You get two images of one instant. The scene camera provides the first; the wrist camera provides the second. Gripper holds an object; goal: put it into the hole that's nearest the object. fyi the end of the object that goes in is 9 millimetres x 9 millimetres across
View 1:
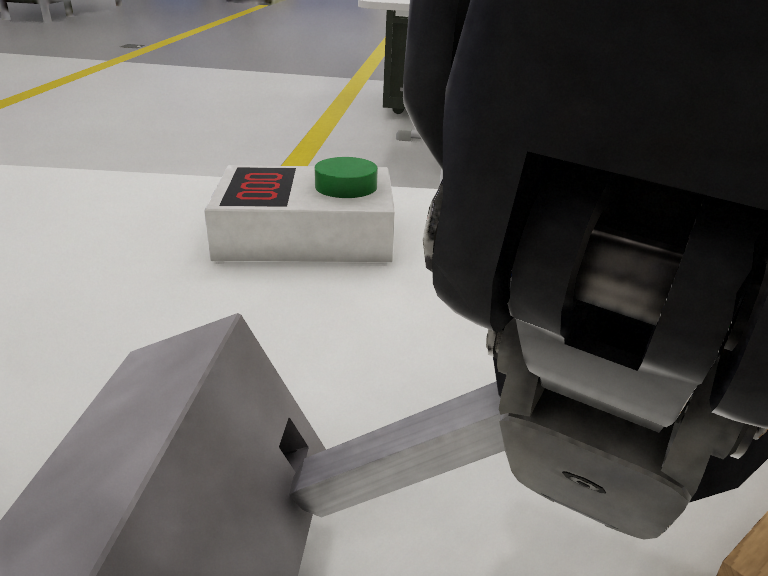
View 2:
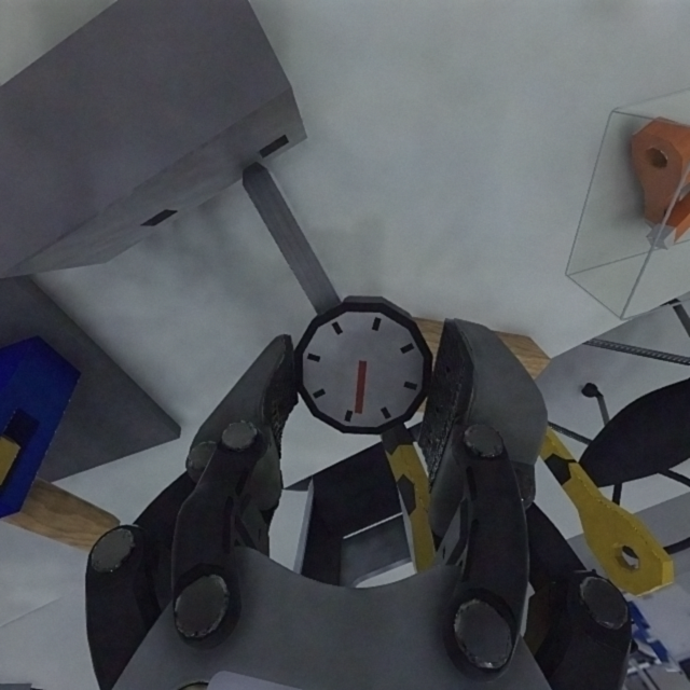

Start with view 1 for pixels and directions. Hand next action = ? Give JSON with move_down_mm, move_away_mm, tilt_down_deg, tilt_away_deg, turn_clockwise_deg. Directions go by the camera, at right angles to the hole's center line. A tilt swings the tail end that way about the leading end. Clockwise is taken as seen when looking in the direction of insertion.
{"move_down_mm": -9.5, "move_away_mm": 4.0, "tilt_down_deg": 6, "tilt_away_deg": 3, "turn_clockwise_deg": 3}
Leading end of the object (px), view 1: (297,493)
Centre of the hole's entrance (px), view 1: (294,447)
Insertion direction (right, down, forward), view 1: [-0.91, 0.32, 0.28]
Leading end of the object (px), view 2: (251,167)
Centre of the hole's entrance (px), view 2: (273,147)
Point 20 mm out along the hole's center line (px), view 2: (307,210)
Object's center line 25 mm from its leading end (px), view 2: (292,239)
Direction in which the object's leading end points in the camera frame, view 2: [-0.49, -0.86, -0.16]
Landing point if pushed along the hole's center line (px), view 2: (250,166)
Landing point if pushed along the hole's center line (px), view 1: (295,494)
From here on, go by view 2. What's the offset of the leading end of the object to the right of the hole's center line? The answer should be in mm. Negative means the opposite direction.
-8.7
